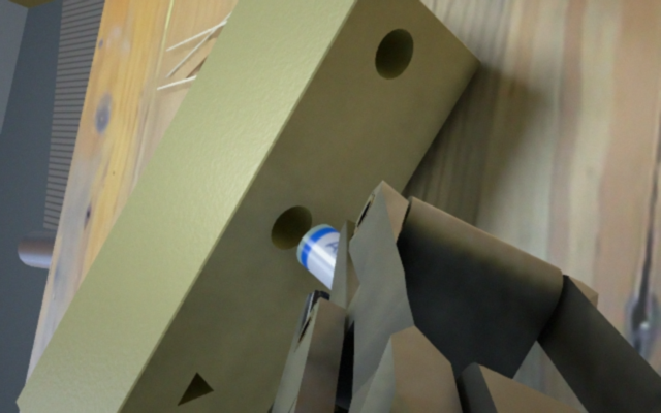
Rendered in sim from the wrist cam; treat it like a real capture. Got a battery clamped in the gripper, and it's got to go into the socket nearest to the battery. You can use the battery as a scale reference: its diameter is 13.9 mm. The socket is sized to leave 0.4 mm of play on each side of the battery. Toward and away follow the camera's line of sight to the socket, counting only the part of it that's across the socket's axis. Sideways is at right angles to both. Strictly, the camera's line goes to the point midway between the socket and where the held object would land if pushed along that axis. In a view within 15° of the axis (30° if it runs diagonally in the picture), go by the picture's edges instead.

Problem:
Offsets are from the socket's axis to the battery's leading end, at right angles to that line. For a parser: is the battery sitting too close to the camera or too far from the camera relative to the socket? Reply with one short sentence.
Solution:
It is too far from the camera.
